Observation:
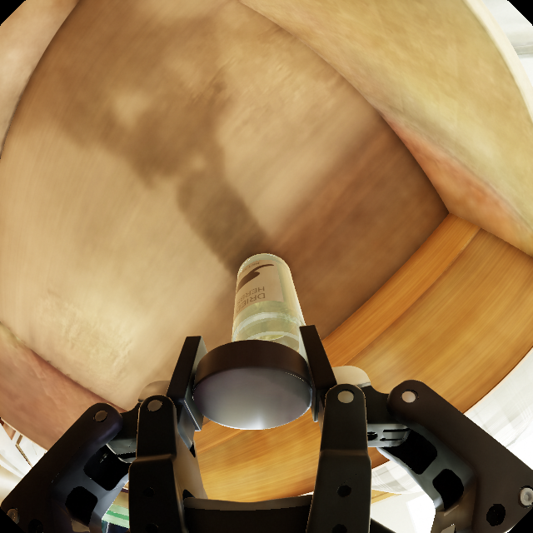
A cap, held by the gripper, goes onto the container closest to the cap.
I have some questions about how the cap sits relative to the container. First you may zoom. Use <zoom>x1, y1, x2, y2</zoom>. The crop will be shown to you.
<zoom>130, 190, 380, 440</zoom>
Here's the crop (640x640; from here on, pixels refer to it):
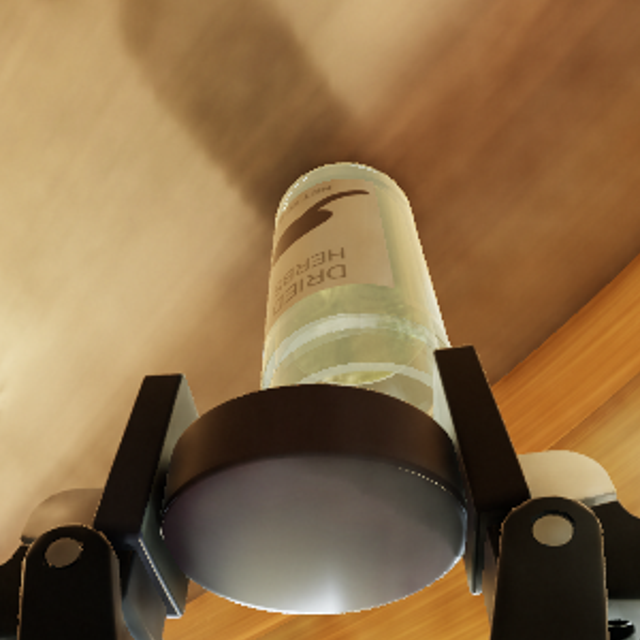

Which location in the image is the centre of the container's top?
(364, 433)

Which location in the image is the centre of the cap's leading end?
(314, 485)

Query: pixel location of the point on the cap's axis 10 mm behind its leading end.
(316, 538)

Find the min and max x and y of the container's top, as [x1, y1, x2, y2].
[266, 362, 461, 490]

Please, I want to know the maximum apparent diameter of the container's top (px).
195 px

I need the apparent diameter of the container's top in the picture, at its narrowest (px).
127 px

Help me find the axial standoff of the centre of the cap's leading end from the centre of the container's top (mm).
24.7 mm

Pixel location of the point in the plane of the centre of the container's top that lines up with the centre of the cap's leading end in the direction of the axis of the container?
(312, 376)

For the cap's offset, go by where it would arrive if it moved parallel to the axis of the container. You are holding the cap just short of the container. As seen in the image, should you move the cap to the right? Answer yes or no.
Yes

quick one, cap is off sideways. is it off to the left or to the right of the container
to the left

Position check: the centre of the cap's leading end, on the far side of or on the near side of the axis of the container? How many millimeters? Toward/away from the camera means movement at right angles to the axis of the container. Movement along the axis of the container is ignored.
near side, 16.7 mm

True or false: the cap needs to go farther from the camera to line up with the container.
True

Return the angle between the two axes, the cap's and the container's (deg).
0°
